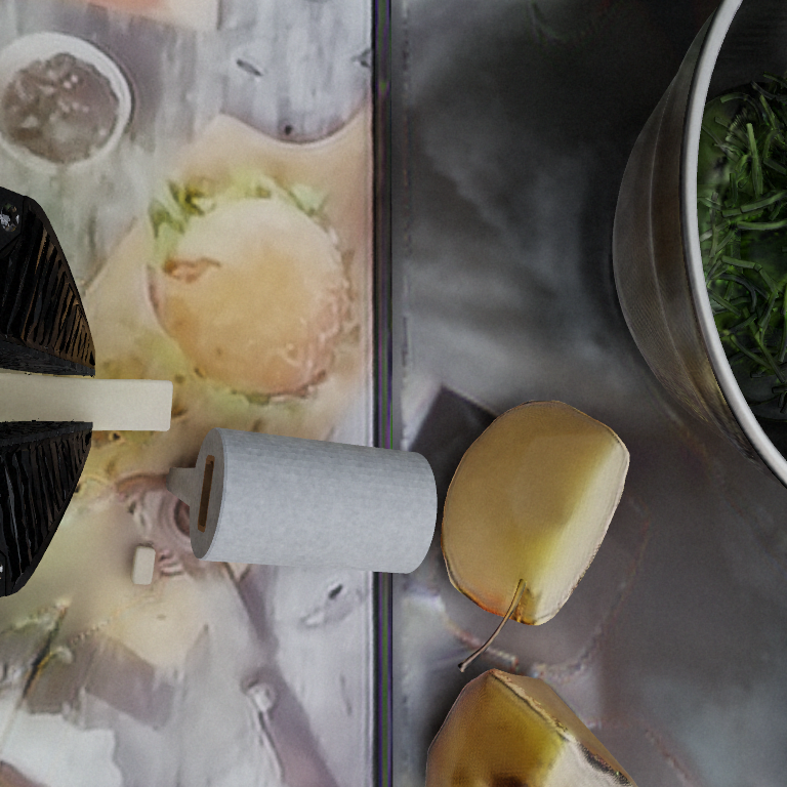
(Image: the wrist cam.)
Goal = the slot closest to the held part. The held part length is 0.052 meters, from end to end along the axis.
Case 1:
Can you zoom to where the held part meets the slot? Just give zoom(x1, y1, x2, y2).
zoom(0, 200, 380, 580)
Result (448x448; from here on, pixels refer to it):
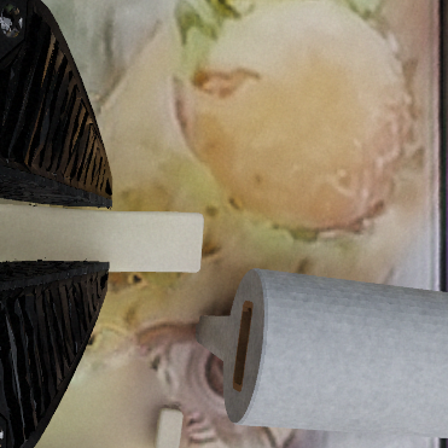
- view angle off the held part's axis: 81.1 degrees
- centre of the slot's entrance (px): (242, 345)
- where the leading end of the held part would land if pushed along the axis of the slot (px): (247, 248)
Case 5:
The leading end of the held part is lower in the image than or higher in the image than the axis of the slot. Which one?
higher
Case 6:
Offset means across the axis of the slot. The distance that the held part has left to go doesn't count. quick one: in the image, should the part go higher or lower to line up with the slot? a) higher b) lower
b
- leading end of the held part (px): (202, 242)
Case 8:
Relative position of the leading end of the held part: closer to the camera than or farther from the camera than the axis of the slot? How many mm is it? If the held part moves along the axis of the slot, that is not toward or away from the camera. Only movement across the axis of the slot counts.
6 mm farther
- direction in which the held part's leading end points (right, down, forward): [0.92, 0.04, 0.38]
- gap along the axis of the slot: 9 mm
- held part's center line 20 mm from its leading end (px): (93, 238)
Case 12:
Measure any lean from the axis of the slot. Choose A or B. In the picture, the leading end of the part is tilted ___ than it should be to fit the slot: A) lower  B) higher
B
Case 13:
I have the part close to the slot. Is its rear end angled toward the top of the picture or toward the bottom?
Bottom
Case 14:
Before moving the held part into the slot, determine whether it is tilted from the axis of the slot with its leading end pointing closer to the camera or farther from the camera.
closer
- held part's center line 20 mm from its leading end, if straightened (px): (94, 228)
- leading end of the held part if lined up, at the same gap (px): (195, 341)
